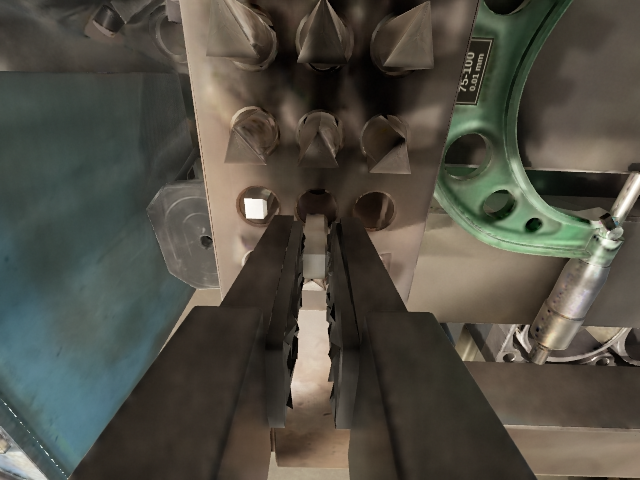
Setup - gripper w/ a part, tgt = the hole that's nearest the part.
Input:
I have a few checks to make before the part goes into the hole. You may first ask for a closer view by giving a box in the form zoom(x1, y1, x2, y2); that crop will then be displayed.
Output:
zoom(240, 140, 400, 300)
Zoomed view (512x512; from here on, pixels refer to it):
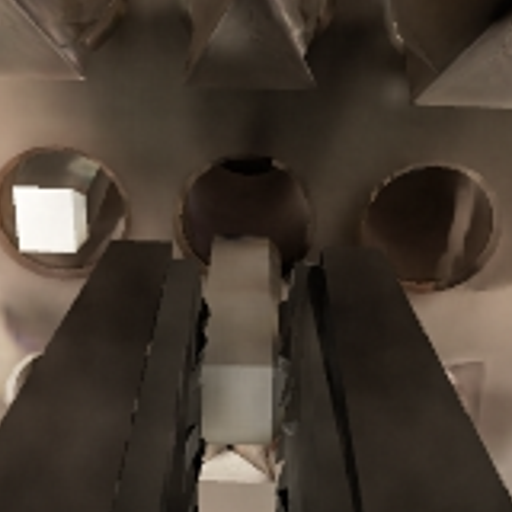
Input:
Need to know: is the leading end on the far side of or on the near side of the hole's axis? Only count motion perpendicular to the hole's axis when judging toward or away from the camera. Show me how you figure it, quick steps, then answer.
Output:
Leading end at (246, 266), hole at (244, 223)
Gap along the axis ≈ 0.9 mm
Pushed straight in, it lands at (246, 262)
Its miss has a component of 38.9 px to the far side
Scale that way ≈ 9.91 px/mm
Offset = 38.9 / 9.91 = 3.9 mm
So: Far side
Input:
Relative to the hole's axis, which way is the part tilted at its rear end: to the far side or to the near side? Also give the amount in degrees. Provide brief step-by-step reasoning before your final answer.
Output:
If it were straight, the part would be seen about 26° from end-on
It's seen about 21° from end-on
Its rear end leans 26 - 21 = 5° to the near side, so its leading end points to the far side
So: 5° to the near side
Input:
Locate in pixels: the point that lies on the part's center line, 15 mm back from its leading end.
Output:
(244, 333)
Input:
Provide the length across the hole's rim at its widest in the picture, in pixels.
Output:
131
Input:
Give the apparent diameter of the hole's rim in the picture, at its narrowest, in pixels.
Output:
120
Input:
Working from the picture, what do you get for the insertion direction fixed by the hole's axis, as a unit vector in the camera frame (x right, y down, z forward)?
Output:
[0.01, -0.48, 0.88]
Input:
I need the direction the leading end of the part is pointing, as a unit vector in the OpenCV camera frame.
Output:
[0.00, -0.40, 0.91]
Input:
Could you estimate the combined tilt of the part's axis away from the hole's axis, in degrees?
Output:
5
